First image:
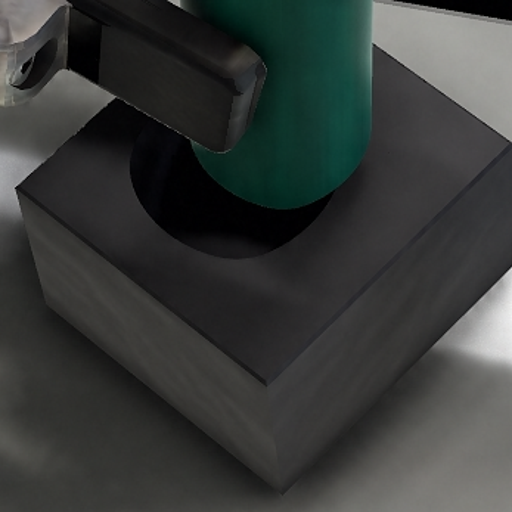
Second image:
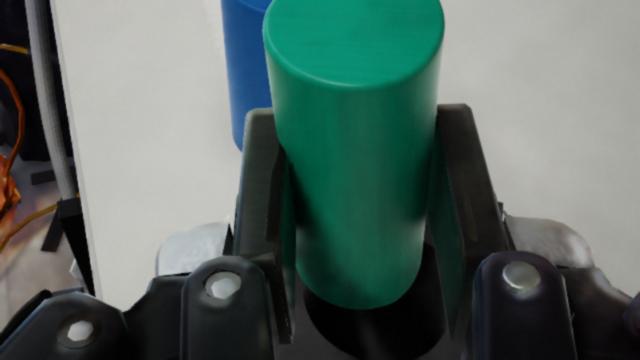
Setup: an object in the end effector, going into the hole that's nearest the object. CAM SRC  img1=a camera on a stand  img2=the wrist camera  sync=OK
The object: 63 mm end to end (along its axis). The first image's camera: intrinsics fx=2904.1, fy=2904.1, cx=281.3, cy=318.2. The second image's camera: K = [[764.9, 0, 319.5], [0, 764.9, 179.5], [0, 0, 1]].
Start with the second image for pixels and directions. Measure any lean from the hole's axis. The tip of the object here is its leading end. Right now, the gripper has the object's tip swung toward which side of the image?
Right
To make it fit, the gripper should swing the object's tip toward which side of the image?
Left
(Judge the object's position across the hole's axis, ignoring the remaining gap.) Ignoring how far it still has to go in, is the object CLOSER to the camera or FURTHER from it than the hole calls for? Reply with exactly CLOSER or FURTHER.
FURTHER
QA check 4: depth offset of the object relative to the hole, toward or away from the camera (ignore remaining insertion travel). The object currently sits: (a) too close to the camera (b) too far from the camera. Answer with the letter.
b
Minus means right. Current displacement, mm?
6 mm
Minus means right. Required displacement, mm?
-6 mm
